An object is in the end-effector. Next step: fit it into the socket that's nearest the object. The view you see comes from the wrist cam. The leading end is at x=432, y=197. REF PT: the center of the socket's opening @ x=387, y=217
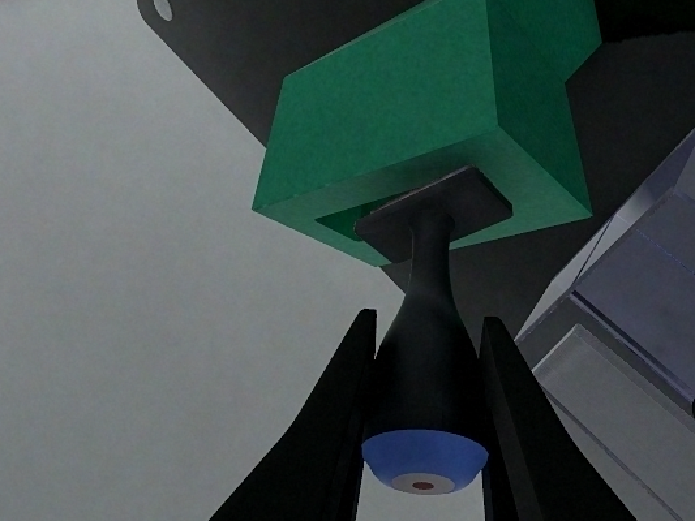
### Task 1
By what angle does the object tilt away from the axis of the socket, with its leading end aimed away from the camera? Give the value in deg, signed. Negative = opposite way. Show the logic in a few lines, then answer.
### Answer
If it were straight, the object would be seen about 65° from end-on
It's seen about 51° from end-on
Its tail end leans 65 - 51 = 14° toward the camera, so its leading end points away from the camera
Final answer: 14
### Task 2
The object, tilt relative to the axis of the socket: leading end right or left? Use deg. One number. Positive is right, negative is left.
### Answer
2
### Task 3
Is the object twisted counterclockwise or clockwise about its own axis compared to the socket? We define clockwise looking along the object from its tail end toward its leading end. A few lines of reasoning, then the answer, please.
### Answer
Across its leading end, its midline runs from x=384, y=219 to x=485, y=173
Matched to the socket, that would run from x=382, y=218 to x=487, y=174
So it's rolled about 3° counterclockwise
Final answer: counterclockwise
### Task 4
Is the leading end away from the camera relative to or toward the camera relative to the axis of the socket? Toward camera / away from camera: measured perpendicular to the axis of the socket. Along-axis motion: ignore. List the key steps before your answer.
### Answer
Leading end at x=432, y=197, socket at x=387, y=217
Gap along the axis ≈ 5.6 mm
Pushed straight in, it lands at x=432, y=178
Its miss has a component of 40.2 px toward the camera
Scale that way ≈ 1.49 px/mm
Offset = 40.2 / 1.49 = 27.0 mm
Final answer: toward
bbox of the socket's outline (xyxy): [311, 186, 464, 242]
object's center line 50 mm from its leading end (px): x=425, y=414
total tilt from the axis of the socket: 14 degrees
